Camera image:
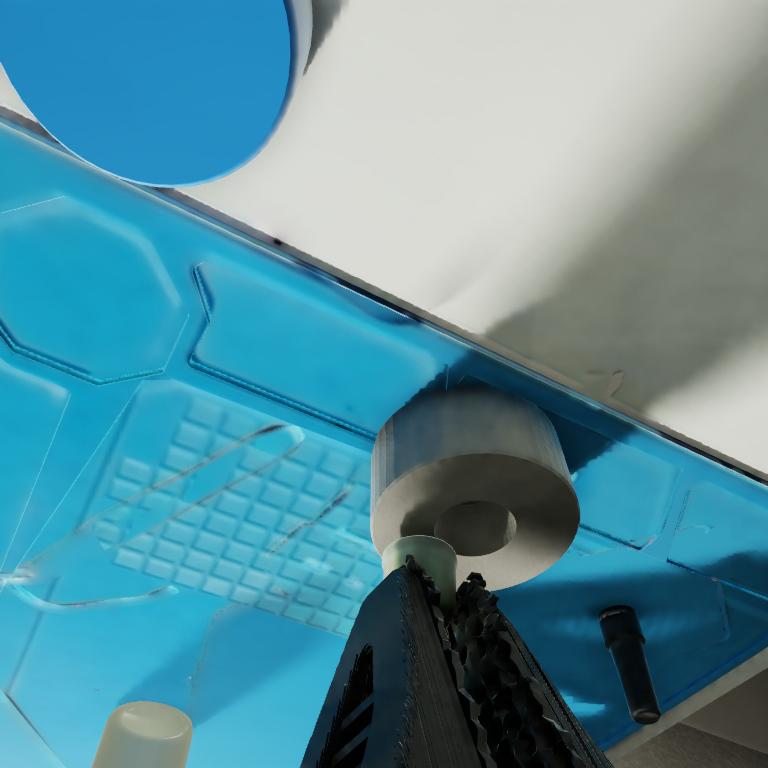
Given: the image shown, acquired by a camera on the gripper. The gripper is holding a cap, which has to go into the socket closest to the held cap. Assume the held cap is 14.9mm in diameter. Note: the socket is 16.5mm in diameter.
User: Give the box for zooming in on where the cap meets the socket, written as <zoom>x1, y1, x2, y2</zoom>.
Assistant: <zoom>180, 350, 540, 710</zoom>
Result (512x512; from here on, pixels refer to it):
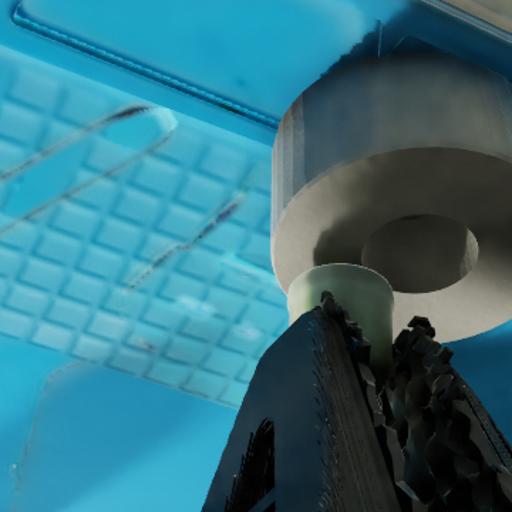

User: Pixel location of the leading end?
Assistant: (340, 296)

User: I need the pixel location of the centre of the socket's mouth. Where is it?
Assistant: (419, 255)

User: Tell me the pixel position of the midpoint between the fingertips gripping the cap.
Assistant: (349, 346)

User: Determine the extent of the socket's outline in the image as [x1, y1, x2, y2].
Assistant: [361, 214, 478, 293]

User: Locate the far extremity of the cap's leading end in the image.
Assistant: (345, 328)

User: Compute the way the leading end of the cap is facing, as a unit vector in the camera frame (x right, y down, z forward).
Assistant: [0.03, -0.64, 0.77]

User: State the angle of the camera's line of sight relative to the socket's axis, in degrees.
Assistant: 49.1

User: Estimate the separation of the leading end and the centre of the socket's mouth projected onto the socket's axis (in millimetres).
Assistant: 4.6

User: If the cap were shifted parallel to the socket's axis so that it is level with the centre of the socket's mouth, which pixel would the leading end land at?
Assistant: (338, 270)

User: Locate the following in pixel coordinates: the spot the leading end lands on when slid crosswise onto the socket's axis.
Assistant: (423, 281)

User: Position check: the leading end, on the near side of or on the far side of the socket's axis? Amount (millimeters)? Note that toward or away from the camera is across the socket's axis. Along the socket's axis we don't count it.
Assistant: 1.8 mm to the far side

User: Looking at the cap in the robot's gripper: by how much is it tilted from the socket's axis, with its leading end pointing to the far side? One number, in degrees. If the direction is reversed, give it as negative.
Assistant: -3.0

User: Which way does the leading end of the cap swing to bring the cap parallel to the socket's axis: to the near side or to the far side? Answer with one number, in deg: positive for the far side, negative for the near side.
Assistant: 3.0
